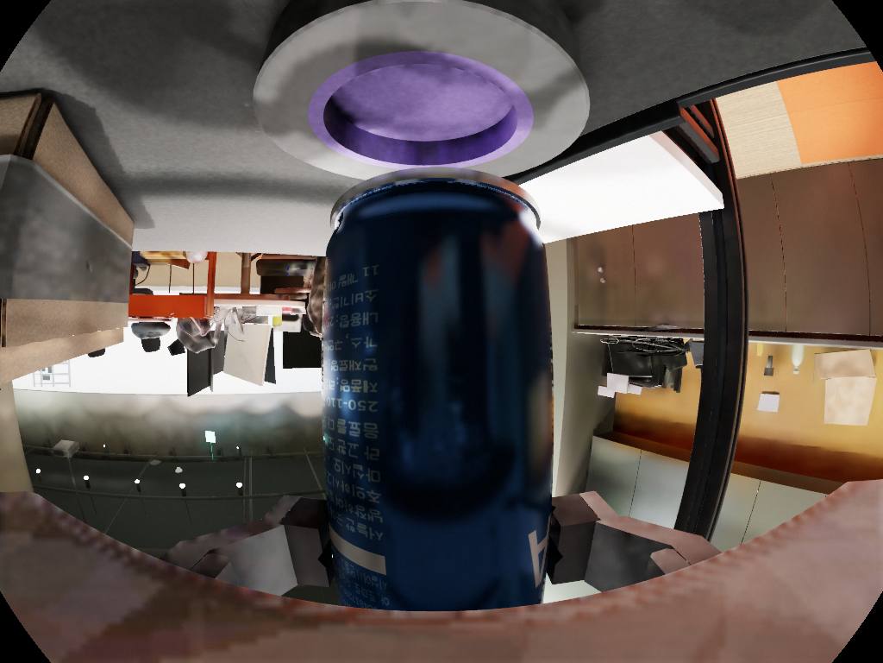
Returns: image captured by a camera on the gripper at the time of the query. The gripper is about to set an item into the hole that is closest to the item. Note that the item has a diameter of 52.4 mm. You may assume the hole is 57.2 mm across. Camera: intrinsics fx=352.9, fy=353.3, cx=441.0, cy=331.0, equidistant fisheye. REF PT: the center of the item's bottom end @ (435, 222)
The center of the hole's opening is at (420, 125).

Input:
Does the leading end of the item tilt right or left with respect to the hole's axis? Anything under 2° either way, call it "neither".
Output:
neither

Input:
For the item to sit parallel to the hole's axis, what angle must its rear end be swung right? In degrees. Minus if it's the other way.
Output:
-1

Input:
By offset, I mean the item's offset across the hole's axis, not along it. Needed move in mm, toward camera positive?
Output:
-7.8 mm

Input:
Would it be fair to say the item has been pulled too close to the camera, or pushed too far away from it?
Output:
pulled

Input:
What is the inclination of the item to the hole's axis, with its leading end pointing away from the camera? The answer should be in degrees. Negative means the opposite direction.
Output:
8
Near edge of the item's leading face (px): (440, 164)
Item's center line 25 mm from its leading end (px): (436, 321)
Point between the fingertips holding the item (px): (440, 523)
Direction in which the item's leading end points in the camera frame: [-0.01, -0.99, 0.12]
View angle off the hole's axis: 58°
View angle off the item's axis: 65°
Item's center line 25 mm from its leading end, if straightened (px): (433, 322)
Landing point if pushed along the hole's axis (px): (437, 111)
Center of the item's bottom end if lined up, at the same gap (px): (416, 229)
